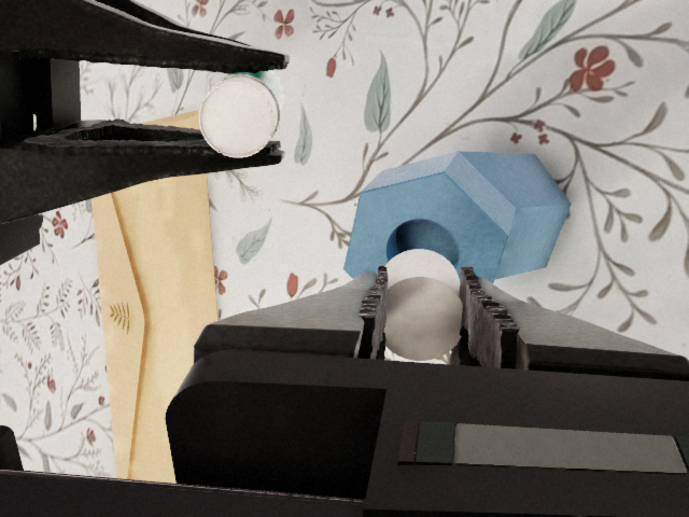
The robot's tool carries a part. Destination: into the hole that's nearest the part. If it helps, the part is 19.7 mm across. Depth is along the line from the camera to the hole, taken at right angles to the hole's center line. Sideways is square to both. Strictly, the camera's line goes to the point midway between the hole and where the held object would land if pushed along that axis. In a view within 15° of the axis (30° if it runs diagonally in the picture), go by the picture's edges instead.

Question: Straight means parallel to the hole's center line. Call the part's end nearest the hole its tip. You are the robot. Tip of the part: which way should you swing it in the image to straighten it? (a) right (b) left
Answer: a

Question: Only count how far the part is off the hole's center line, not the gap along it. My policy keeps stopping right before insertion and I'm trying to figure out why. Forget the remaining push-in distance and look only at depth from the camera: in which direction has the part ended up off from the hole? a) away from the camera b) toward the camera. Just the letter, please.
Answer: b

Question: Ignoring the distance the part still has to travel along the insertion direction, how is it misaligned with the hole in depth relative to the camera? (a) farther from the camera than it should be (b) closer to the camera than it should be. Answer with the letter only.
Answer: b

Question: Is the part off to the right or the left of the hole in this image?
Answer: The right

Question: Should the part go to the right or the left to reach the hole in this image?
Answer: The left

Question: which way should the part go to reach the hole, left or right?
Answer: left

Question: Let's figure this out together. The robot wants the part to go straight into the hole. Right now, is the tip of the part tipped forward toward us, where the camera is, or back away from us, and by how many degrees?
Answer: Back away from us, 8 degrees.
